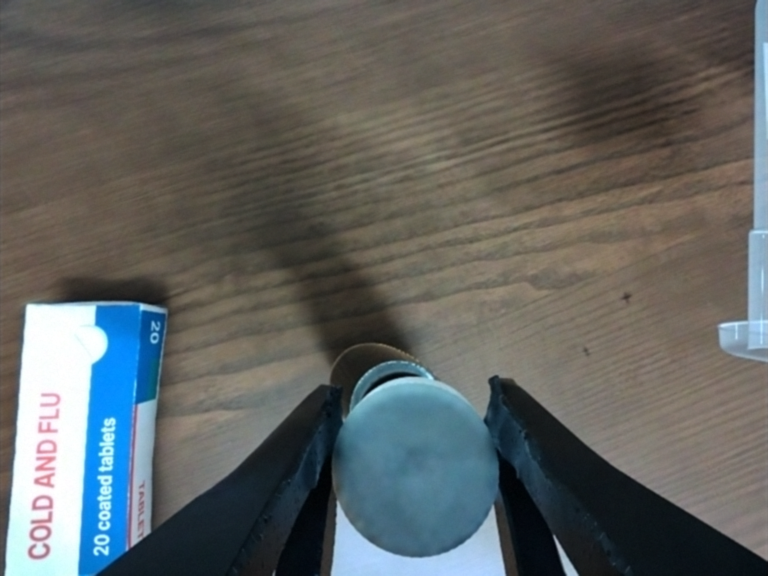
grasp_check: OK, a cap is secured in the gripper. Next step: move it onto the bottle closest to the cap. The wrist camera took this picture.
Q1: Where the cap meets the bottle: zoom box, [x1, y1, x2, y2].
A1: [310, 300, 540, 530]
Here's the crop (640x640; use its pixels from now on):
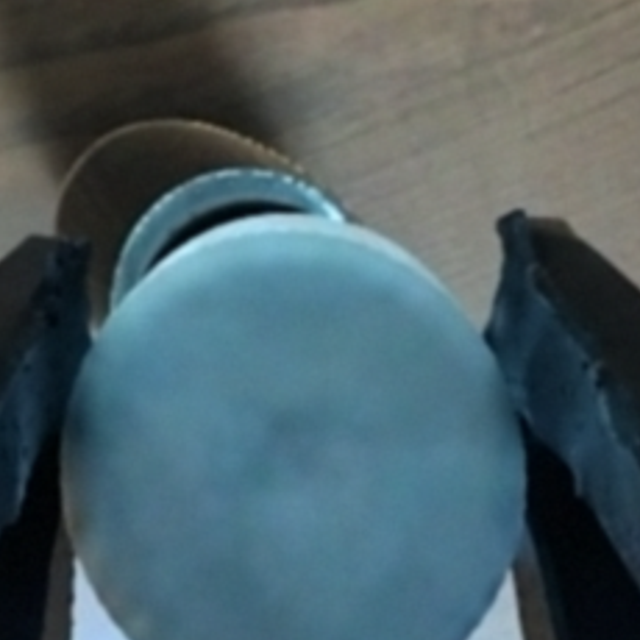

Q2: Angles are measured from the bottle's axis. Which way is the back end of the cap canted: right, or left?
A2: It's canted left.

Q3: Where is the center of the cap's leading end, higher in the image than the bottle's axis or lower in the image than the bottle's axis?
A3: Lower

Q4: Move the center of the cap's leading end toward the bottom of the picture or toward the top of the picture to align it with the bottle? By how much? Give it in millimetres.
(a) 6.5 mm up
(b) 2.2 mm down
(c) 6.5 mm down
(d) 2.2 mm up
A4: d
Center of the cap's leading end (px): [292, 419]
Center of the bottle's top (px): [257, 326]
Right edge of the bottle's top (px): [383, 325]
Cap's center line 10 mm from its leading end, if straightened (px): [309, 453]
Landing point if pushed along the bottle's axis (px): [256, 349]
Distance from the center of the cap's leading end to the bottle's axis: 2.2 mm
